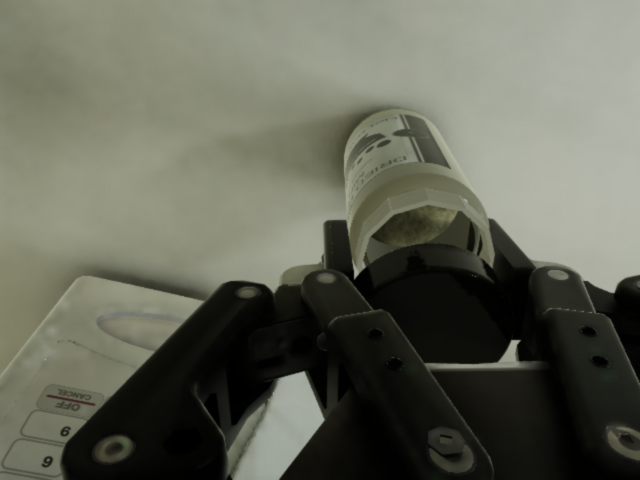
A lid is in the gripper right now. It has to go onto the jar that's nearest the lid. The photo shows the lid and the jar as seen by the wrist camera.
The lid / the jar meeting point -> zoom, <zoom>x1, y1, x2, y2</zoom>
<zoom>240, 140, 540, 440</zoom>
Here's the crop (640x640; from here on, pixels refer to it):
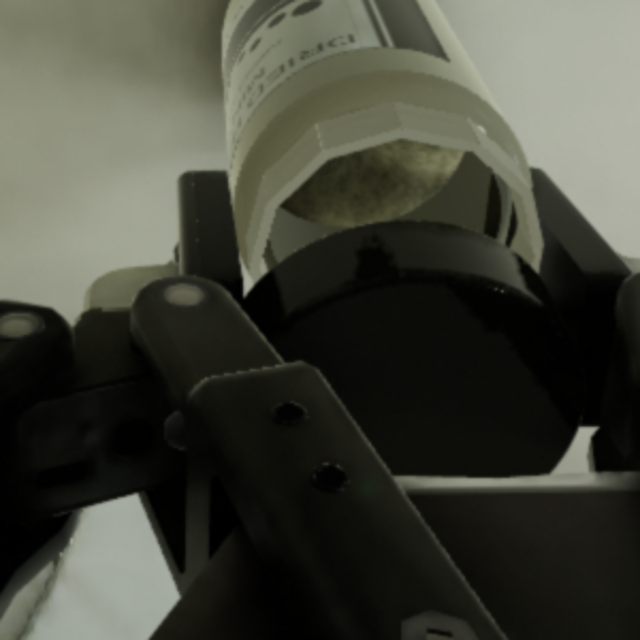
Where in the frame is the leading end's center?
(387, 360)
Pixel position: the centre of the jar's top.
(396, 262)
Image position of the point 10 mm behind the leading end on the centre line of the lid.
(402, 412)
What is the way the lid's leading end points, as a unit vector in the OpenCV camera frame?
[-0.02, -0.54, 0.84]
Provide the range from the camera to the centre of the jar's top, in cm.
15.3 cm
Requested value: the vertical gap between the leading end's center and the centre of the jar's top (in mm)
6
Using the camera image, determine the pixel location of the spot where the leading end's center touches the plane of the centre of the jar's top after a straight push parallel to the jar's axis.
(381, 333)
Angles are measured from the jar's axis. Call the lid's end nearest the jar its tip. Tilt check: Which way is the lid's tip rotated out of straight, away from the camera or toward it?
The tip is rotated 4.3° toward the camera.
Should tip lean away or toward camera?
away
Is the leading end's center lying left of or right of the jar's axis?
Left
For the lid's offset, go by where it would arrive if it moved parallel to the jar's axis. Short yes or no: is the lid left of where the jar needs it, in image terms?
Yes
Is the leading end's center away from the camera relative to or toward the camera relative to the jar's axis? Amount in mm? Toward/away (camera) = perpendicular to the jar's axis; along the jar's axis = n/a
10 mm away
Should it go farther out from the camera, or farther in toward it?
Farther in toward the camera, 10 mm.
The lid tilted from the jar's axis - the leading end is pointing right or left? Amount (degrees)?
1.0° left
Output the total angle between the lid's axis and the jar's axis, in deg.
4.5
